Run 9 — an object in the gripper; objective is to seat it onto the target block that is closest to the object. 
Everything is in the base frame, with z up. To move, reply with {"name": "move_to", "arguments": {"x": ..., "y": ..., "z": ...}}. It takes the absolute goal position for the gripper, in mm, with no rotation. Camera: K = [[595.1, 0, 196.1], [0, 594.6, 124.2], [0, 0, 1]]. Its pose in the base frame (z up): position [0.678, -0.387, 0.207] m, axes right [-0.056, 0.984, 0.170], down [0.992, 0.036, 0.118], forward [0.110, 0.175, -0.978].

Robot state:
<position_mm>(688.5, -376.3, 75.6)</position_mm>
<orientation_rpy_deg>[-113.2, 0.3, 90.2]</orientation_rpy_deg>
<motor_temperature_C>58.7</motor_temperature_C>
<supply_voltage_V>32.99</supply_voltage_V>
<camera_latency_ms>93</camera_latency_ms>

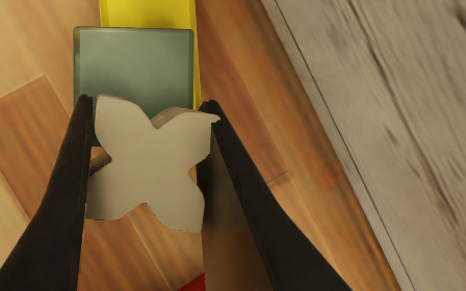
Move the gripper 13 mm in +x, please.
{"name": "move_to", "arguments": {"x": 701.5, "y": -376.3, "z": 75.6}}
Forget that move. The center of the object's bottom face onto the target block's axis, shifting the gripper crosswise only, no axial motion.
{"name": "move_to", "arguments": {"x": 673.3, "y": -378.2, "z": 75.6}}
